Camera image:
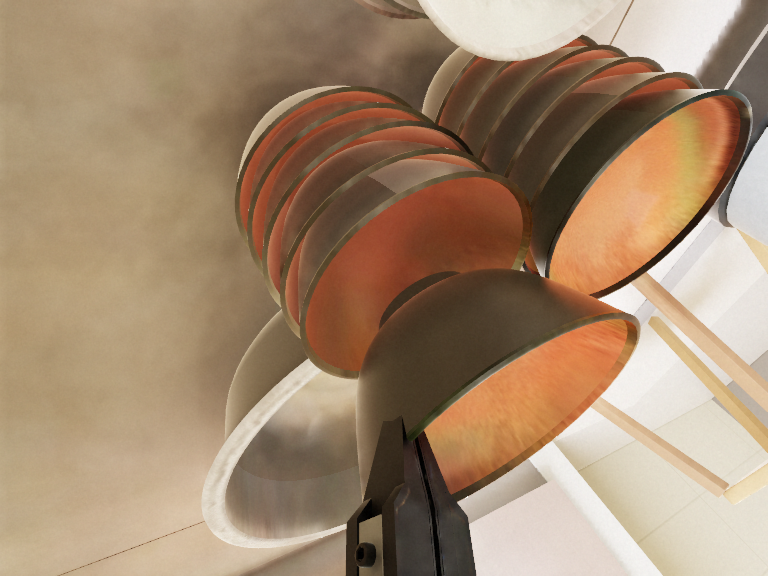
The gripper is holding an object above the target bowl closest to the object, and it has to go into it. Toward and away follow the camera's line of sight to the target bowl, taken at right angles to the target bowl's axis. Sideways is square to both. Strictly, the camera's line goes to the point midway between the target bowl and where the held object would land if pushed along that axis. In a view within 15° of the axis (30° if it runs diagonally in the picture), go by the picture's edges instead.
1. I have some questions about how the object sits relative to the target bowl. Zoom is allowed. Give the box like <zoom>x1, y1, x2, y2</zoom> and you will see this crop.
<zoom>180, 80, 560, 460</zoom>
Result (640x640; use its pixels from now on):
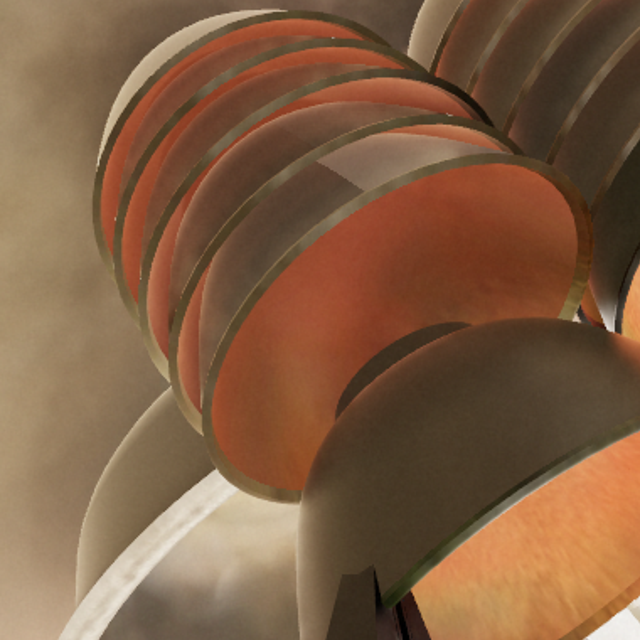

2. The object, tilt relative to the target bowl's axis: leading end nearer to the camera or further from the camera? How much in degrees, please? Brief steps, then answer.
If it were straight, the object would be seen about 58° from end-on
It's seen about 58° from end-on
Its tail end leans 58 - 58 = 0°
=> 0°

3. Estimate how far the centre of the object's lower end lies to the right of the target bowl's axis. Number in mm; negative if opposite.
-5.3

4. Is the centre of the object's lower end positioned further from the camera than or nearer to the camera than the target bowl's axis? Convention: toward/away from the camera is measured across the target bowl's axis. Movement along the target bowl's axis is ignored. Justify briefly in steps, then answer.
Leading end at (415, 389), target bowl at (413, 356)
Gap along the axis ≈ 5.5 mm
Pushed straight in, it lands at (405, 376)
Its miss has a component of 10.3 px further from the camera
Scale that way ≈ 1.98 px/mm
Offset = 10.3 / 1.98 = 5.2 mm
=> Further
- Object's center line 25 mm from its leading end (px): (462, 456)
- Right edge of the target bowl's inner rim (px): (583, 222)
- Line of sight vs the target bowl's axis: 56°
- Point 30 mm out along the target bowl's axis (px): (475, 432)
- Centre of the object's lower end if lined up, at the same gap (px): (424, 369)
